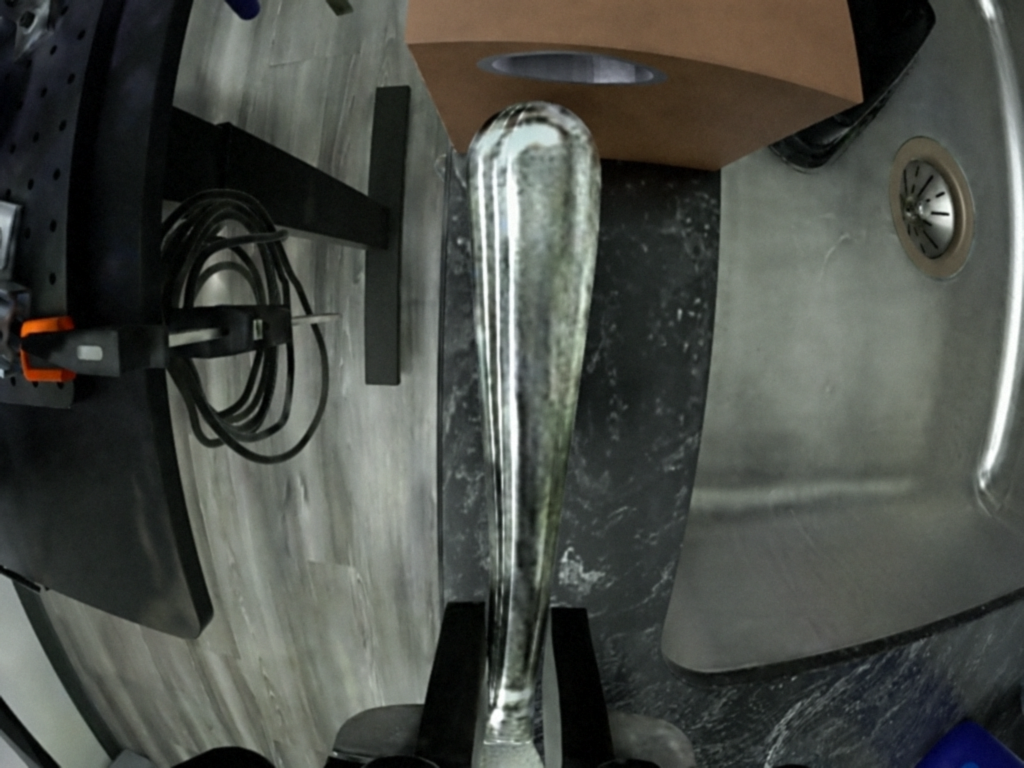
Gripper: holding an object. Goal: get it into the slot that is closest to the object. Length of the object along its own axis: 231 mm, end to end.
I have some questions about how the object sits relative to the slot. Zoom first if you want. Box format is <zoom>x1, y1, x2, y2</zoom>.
<zoom>270, 20, 790, 540</zoom>
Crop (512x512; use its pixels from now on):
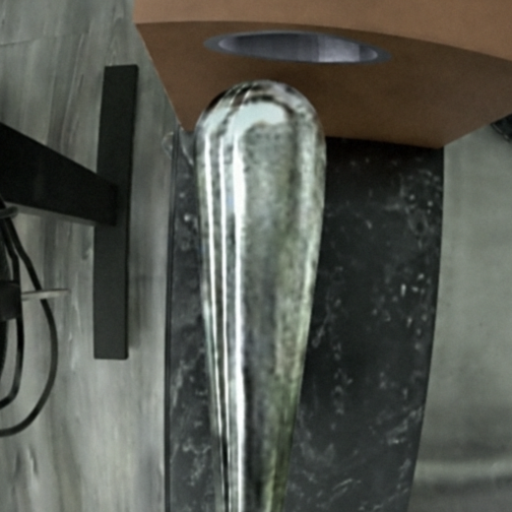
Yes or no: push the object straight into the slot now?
No. Swing the object's rear end 5° away from the viewer, pivoting on its leading end. Move the object 6.1 mm to the right. Then guide it straight in.
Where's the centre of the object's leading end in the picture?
(263, 82)
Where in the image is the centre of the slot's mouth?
(299, 47)
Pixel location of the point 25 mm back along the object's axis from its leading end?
(259, 219)
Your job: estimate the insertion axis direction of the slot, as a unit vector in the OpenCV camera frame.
[0.03, -0.98, -0.21]
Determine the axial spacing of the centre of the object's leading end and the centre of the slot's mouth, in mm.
6.8
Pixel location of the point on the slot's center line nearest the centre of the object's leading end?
(299, 81)
